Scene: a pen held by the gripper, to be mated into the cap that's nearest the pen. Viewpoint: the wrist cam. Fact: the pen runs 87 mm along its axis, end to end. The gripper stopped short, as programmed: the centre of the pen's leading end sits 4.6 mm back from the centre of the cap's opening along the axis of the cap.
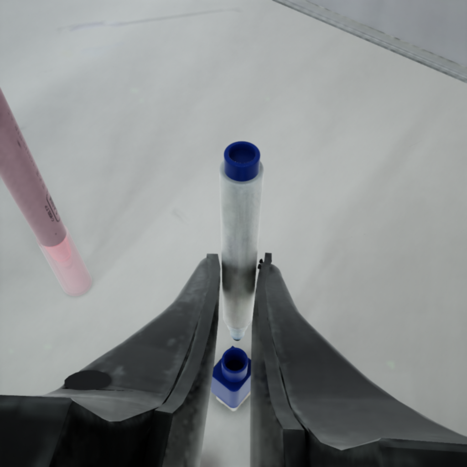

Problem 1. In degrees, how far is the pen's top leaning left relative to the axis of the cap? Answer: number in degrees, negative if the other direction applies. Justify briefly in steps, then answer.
Bottom at (237, 338)
50 mm back along its center line: (239, 254)
If it were straight, that would be at (240, 265)
The difference has a component of 1.0 px left
At about 3.86 px/mm, that's 1.0 / 3.86 = 0.3 mm
Its top leans asin(0.3 / 50) = 0° that way
Answer: 0
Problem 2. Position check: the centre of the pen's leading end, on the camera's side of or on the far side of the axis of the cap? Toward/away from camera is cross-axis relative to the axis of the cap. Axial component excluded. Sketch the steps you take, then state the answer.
Bottom at (237, 338), cap at (234, 359)
Gap along the axis ≈ 4.6 mm
Pushed straight in, it lands at (236, 343)
Its miss has a component of 17.0 px away from the camera
Scale that way ≈ 2.81 px/mm
Offset = 17.0 / 2.81 = 6.0 mm
Answer: far side
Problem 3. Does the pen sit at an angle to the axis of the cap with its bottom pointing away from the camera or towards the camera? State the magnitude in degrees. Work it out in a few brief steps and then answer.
Bottom at (237, 338)
50 mm back along its center line: (239, 254)
If it were straight, that would be at (240, 265)
The difference has a component of 11.1 px away from the camera
At about 3.34 px/mm, that's 11.1 / 3.34 = 3.3 mm
Its top leans asin(3.3 / 50) = 4° that way, so its bottom points towards the camera
Answer: 4° towards
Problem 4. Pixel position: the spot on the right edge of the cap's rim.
(245, 360)
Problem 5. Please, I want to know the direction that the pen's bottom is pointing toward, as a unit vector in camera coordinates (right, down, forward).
[-0.01, 0.60, 0.80]
